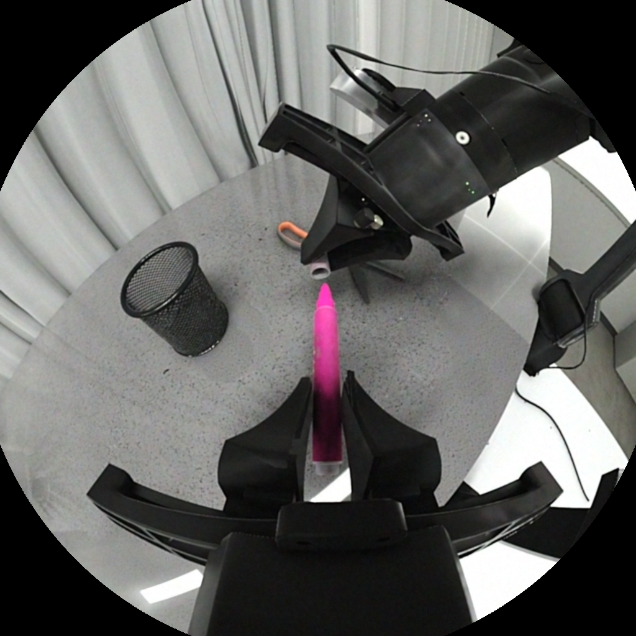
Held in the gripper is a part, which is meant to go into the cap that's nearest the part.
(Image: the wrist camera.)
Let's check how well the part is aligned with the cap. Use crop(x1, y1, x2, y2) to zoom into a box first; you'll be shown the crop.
crop(270, 240, 370, 340)
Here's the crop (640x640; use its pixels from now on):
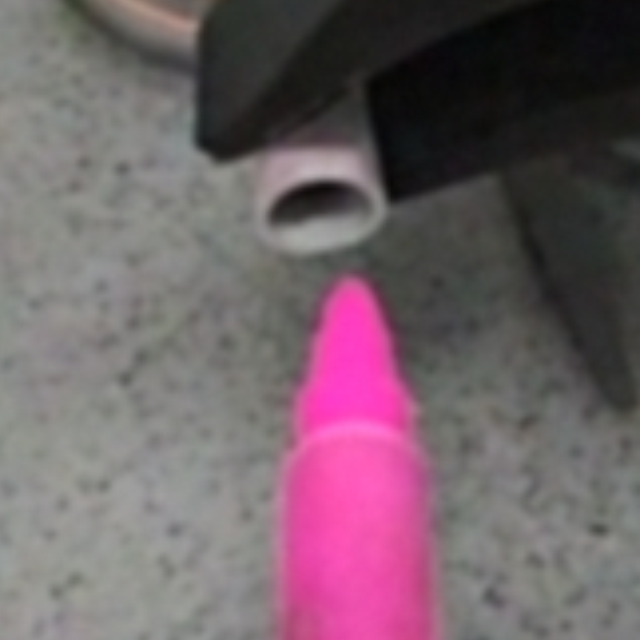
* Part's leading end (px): (351, 283)
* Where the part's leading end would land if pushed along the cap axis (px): (339, 212)
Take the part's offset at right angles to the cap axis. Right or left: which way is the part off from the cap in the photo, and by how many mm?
Right, 2.2 mm
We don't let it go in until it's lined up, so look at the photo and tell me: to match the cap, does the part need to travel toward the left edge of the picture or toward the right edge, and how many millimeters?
Toward the left edge, 2.2 mm
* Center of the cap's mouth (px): (320, 213)
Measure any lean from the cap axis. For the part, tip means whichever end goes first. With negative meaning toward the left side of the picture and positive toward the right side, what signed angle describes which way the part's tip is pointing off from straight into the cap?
+6°
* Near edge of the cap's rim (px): (314, 179)
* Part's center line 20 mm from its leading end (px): (354, 426)
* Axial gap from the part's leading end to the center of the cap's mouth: 10.4 mm
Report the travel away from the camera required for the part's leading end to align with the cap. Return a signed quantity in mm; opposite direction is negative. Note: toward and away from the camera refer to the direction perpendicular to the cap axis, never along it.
-0.3
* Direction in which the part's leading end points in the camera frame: [0.00, -0.83, 0.56]
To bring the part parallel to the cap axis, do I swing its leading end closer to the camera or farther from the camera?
Closer
